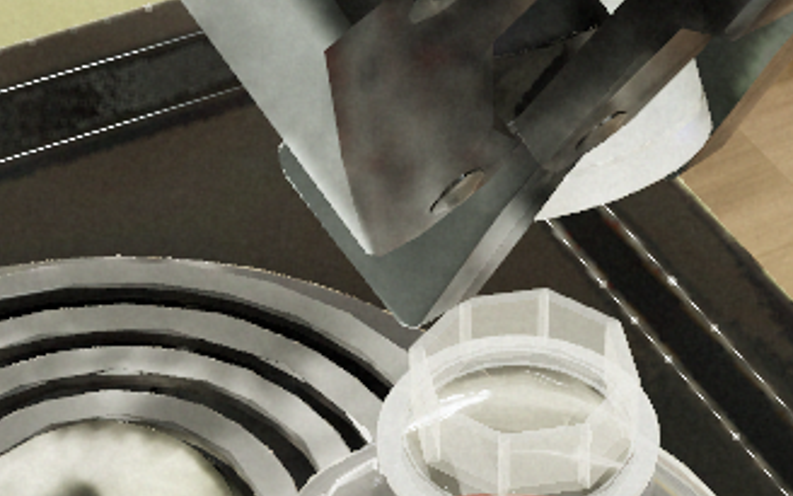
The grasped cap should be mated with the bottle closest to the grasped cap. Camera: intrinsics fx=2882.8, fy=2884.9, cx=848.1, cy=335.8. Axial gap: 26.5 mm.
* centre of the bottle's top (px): (525, 363)
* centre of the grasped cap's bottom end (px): (569, 162)
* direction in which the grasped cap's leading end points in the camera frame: [0.24, 0.88, 0.41]
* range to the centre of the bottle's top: 29.0 cm
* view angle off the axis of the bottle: 46°
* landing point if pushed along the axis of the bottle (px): (561, 366)
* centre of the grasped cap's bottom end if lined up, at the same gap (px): (530, 159)
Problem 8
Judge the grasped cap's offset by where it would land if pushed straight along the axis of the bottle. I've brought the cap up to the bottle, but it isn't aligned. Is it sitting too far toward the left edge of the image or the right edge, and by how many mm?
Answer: The right edge, 4 mm
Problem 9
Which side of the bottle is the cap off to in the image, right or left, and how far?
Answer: Right, 4 mm
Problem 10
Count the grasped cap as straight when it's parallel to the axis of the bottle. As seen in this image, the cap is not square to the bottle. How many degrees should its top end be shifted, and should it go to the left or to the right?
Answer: 18 degrees, to the right
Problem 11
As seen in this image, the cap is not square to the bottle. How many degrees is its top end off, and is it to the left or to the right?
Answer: 18 degrees, to the left
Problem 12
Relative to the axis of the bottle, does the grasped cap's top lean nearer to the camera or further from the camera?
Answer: further
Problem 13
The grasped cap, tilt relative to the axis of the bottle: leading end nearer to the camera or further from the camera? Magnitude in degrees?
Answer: nearer, 20°
